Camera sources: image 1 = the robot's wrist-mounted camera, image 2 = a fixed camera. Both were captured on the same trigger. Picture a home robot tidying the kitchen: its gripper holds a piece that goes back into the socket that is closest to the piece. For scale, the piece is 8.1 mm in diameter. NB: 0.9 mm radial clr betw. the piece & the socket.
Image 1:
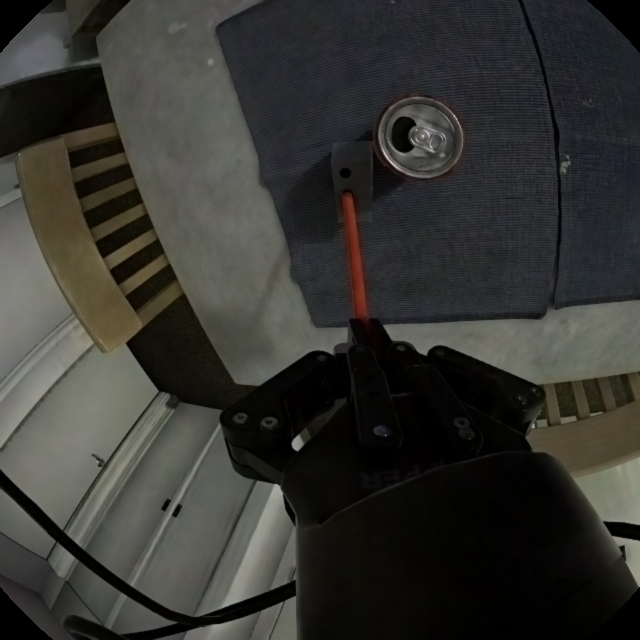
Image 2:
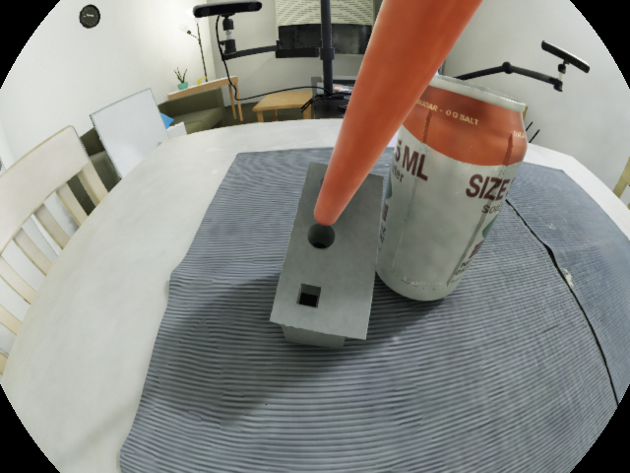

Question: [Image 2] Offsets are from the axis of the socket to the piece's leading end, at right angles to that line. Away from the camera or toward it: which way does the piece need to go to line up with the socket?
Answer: toward

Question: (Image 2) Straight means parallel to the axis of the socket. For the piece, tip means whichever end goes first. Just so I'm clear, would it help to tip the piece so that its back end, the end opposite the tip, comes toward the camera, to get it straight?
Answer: No

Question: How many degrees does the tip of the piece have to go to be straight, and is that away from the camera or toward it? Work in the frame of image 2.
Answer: 10°, toward the camera

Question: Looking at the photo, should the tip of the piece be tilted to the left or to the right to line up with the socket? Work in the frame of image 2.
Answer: To the right.
